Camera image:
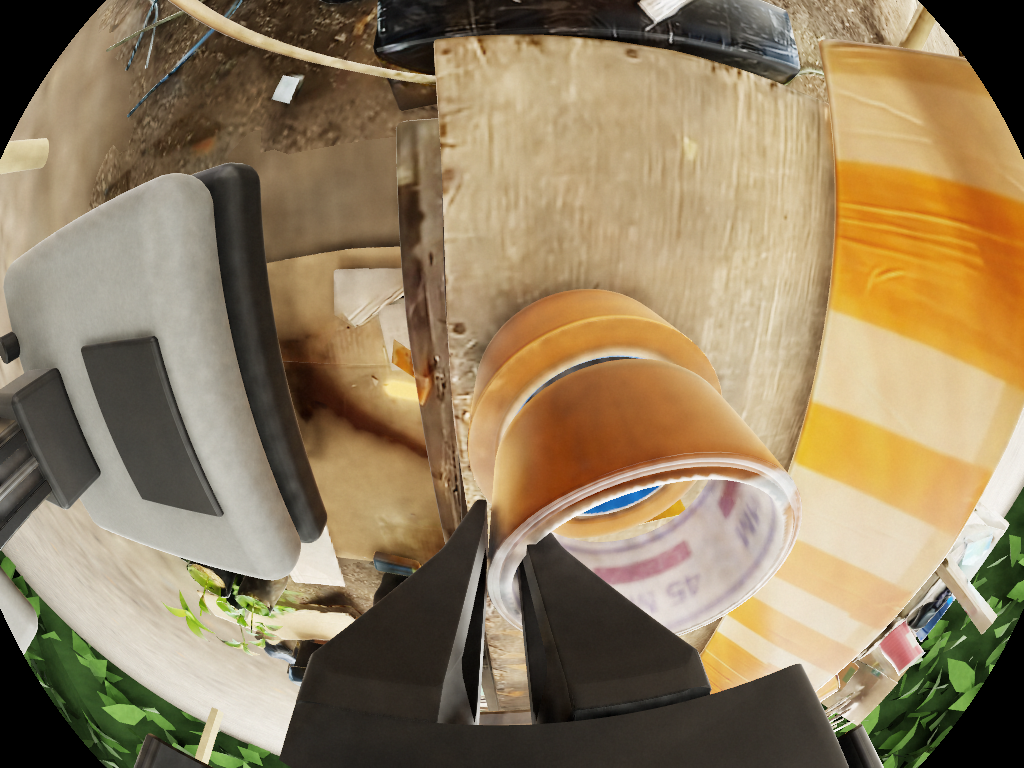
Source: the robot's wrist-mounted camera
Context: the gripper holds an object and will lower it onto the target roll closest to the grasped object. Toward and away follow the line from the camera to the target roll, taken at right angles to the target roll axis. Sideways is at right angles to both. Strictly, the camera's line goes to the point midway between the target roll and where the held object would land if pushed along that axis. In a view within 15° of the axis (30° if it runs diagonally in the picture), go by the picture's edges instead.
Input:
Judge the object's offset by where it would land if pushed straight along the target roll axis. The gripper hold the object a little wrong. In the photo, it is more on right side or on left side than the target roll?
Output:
Right side
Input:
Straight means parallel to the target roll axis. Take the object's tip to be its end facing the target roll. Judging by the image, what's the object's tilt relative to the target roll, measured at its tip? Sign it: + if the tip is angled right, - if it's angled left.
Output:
5°
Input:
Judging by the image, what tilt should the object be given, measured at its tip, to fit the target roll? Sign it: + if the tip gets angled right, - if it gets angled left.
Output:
-5°
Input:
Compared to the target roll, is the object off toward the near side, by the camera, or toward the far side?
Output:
Toward the near side, 1 mm.
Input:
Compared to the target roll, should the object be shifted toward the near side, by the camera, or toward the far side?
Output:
Toward the far side, 1 mm.
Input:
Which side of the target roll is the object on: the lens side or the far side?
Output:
the lens side
